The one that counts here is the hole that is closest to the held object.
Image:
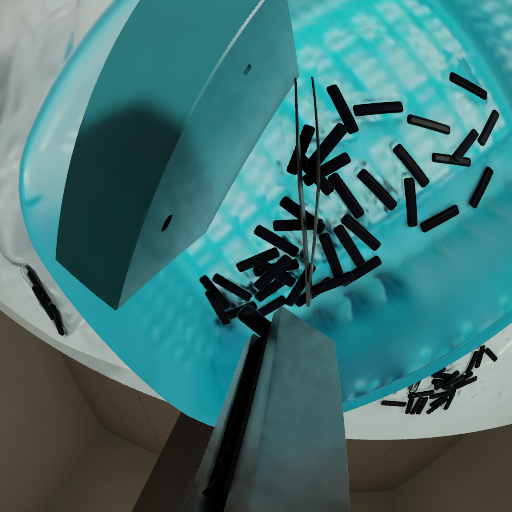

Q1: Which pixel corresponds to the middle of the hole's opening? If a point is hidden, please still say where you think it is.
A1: [166, 223]

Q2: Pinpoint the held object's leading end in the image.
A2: [241, 309]

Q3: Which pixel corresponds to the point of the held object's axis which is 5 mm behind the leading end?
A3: [254, 320]

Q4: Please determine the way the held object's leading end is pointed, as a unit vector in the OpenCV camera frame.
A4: [-0.77, -0.63, 0.04]

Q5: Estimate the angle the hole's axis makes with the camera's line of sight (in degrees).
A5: 72

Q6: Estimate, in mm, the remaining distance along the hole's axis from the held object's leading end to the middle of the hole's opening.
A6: 33 mm

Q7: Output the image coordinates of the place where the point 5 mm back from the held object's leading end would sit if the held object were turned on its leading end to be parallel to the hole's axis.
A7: [255, 318]

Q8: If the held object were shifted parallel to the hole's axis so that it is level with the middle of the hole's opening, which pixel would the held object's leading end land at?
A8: [146, 247]

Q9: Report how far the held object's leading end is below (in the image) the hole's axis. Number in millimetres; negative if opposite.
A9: 9

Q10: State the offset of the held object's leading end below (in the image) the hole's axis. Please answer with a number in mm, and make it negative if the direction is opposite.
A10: 9

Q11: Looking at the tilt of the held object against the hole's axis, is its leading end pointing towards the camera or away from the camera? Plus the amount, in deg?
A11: 4 deg away

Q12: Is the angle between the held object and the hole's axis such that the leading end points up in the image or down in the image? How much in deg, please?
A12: 8 deg up

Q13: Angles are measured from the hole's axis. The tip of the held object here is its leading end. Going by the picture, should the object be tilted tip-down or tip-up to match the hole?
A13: tip-down

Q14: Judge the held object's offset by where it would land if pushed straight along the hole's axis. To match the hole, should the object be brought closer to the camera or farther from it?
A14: Farther

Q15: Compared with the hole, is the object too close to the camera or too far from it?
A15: Too close

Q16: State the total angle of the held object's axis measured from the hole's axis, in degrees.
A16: 8
